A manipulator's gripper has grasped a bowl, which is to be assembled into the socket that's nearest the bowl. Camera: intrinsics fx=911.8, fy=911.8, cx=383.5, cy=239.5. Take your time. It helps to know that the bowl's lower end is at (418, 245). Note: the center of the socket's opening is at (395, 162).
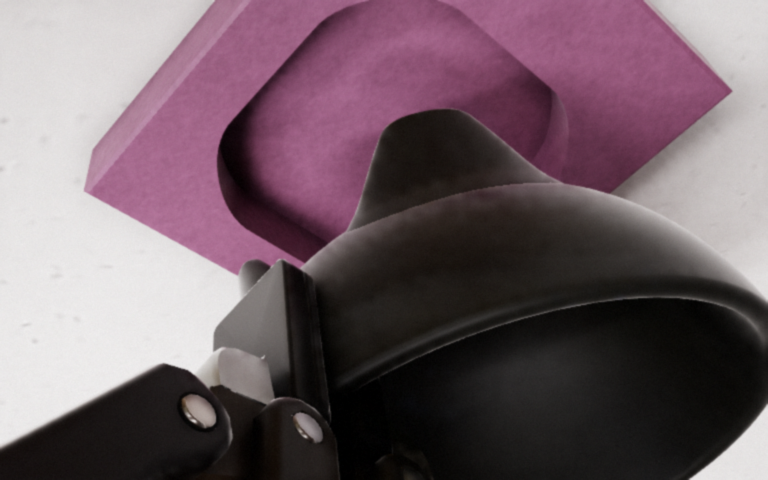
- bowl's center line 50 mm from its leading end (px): (488, 419)
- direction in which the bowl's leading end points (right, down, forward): [-0.27, -0.74, 0.61]
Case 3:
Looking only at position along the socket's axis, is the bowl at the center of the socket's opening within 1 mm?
no
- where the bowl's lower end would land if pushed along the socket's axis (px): (402, 177)
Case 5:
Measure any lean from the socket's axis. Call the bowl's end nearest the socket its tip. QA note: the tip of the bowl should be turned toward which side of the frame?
Right
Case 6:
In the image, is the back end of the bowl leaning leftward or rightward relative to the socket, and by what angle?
Rightward, 6°
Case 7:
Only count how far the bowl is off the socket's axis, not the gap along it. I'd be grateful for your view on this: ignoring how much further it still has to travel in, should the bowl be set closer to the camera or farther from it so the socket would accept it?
closer
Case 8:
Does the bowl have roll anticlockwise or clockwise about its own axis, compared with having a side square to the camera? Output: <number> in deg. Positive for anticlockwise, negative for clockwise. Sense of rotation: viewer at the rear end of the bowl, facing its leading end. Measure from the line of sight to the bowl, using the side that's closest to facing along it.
30
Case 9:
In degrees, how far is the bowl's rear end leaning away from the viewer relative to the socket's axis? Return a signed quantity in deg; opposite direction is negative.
12
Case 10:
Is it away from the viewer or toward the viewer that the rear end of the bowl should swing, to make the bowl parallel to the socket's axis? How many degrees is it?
toward, 12 degrees
